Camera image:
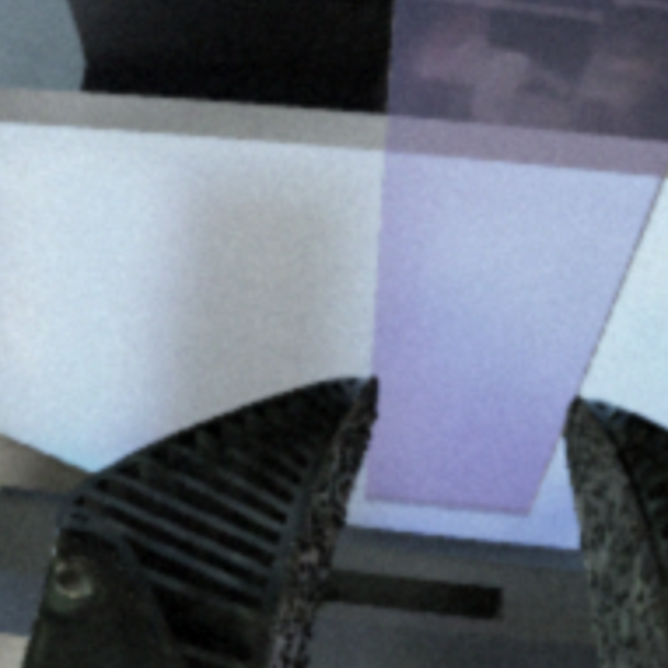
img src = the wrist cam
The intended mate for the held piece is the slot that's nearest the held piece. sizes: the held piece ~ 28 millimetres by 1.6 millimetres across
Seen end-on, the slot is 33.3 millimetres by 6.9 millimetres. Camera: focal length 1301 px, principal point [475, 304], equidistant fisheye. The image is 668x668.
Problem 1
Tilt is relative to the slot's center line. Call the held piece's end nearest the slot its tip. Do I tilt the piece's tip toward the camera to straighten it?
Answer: Yes.
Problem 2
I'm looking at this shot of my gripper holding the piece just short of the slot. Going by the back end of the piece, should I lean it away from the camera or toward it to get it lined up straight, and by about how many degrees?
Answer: Away from the camera, 19°
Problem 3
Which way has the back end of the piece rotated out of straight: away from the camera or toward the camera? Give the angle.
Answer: Toward the camera, 19°
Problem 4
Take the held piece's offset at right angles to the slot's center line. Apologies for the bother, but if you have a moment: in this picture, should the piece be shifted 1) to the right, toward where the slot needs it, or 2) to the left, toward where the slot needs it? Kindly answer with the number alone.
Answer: 2
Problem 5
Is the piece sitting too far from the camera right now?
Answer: Yes
